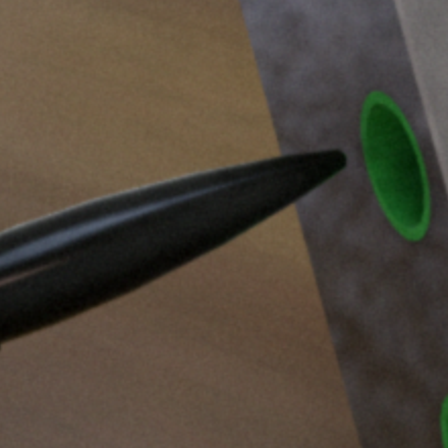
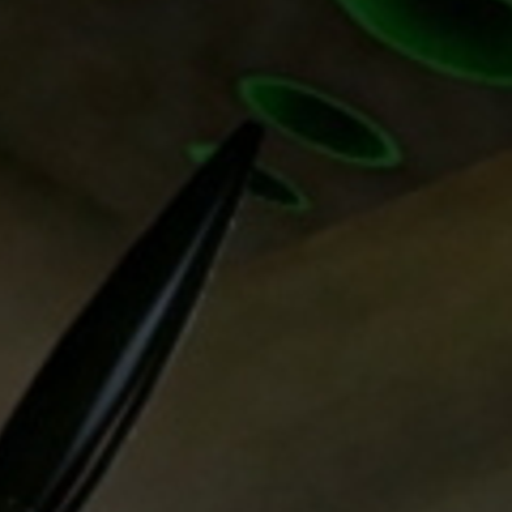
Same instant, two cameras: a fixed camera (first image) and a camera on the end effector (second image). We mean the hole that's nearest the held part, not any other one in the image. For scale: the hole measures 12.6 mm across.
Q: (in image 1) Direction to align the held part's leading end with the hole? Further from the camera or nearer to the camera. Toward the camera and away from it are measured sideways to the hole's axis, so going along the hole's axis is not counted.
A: nearer
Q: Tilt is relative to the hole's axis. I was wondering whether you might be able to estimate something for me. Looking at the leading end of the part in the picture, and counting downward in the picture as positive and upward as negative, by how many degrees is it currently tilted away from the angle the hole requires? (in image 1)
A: -5°
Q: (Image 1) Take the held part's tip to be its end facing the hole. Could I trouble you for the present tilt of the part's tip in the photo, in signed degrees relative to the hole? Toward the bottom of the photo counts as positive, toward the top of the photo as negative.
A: -5°
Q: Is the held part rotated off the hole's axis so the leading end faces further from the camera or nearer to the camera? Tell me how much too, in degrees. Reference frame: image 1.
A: 3° nearer
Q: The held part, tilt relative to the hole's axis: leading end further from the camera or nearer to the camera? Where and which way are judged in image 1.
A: nearer
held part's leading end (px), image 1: (346, 156)
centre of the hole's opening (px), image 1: (394, 166)
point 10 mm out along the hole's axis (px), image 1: (300, 193)
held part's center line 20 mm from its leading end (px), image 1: (161, 227)
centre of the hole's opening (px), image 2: (317, 122)
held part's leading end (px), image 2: (258, 119)
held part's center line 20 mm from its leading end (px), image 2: (134, 321)
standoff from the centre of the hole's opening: 2.8 mm
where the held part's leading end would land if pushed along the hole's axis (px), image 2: (274, 91)
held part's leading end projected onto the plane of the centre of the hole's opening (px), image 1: (371, 149)
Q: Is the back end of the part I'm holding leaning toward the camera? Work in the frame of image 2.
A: No.
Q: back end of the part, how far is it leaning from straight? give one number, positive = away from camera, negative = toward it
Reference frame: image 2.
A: +5°
